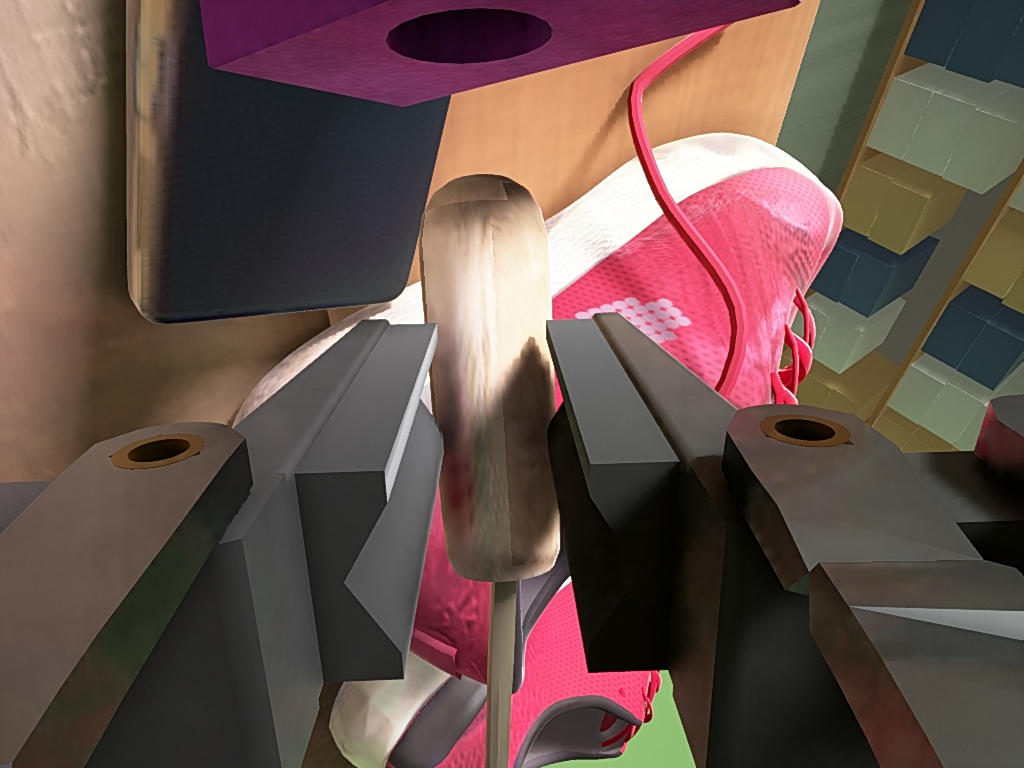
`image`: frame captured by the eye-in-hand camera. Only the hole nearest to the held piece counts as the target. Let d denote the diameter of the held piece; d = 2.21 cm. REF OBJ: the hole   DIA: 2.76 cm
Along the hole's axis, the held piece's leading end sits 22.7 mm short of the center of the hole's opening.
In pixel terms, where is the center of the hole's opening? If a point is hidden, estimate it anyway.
[469, 39]

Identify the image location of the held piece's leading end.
[479, 179]

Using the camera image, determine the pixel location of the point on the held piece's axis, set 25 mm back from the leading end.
[488, 324]

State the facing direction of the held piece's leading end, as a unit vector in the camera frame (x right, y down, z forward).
[-0.06, -1.00, -0.03]

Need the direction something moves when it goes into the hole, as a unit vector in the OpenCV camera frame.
[-0.06, -0.98, -0.18]

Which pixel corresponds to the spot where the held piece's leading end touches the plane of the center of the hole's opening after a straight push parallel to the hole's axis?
[469, 38]

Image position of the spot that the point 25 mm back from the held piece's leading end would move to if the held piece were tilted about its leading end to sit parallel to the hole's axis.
[489, 323]

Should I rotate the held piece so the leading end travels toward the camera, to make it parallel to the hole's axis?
yes

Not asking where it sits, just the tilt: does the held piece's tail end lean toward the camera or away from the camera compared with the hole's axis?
toward

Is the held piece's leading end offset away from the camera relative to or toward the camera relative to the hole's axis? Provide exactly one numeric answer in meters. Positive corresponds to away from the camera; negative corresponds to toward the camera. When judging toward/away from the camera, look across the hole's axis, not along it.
-0.0005

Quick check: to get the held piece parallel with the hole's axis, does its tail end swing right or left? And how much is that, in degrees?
0°

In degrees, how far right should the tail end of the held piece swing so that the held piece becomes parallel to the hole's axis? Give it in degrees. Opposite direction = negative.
0
